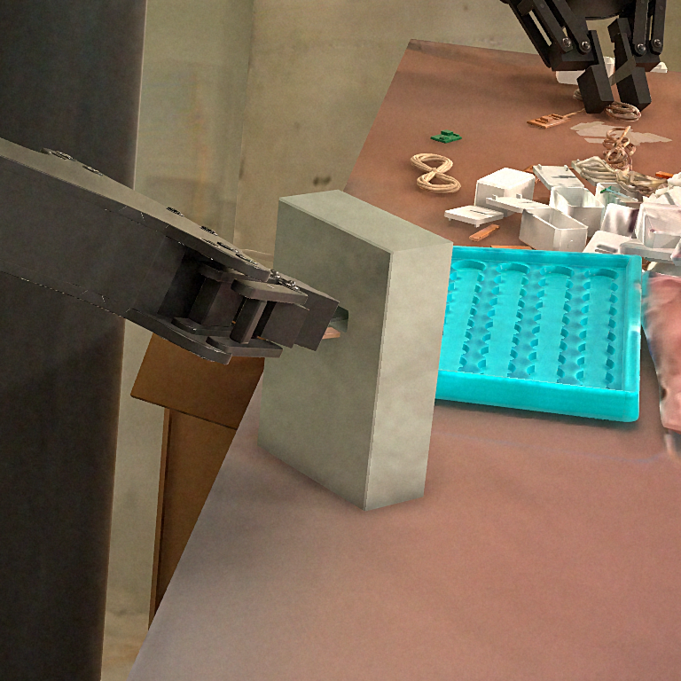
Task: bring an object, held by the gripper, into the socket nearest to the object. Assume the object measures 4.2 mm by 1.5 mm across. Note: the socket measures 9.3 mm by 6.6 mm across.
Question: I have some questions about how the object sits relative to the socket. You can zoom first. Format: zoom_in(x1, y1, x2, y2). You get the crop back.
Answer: zoom_in(290, 270, 390, 370)
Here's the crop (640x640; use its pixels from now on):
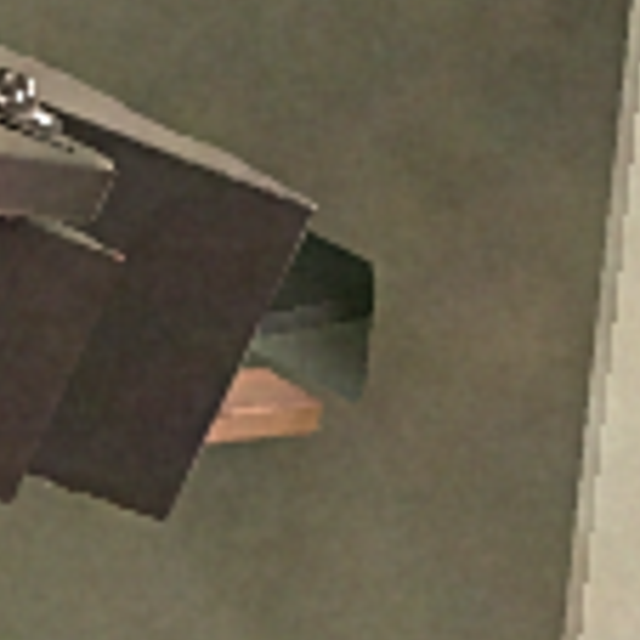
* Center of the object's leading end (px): [293, 400]
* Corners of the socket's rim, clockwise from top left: [245, 197], [377, 265], [363, 407], [232, 338]
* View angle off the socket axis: 53 degrees
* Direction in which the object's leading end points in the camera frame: [0.77, -0.09, 0.63]
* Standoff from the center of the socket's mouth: 1.4 mm
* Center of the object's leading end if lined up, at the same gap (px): [279, 306]
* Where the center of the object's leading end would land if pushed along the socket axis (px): [317, 395]

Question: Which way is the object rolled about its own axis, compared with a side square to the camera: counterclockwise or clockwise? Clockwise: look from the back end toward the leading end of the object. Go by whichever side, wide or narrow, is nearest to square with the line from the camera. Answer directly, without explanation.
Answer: Clockwise
